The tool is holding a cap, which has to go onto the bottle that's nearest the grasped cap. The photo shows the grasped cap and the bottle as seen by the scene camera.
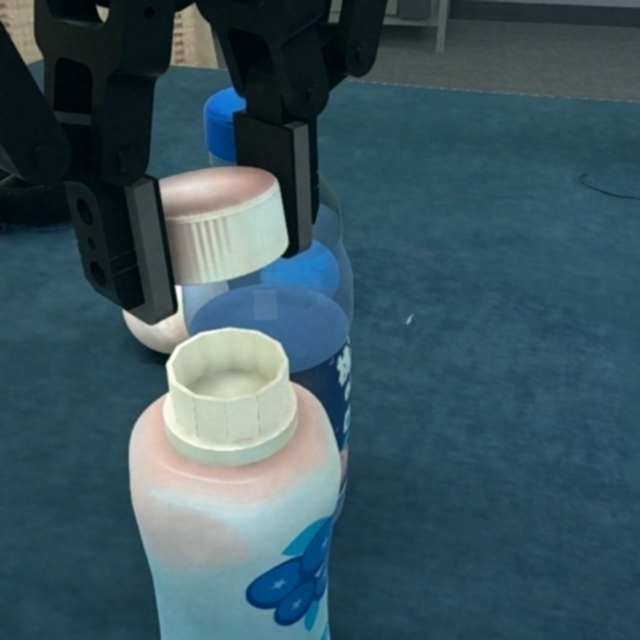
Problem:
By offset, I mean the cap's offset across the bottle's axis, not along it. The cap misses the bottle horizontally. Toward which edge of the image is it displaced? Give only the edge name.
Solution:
left
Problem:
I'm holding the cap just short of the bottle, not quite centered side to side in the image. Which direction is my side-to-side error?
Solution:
Leftward.
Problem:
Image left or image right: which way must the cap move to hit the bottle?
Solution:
Image right
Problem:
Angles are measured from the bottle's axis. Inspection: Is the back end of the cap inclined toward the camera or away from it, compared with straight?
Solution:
The back end is inclined 10° away from the camera.
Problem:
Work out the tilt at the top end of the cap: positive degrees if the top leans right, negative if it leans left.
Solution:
-6°
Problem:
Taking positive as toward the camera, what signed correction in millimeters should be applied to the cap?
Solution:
+2.5 mm
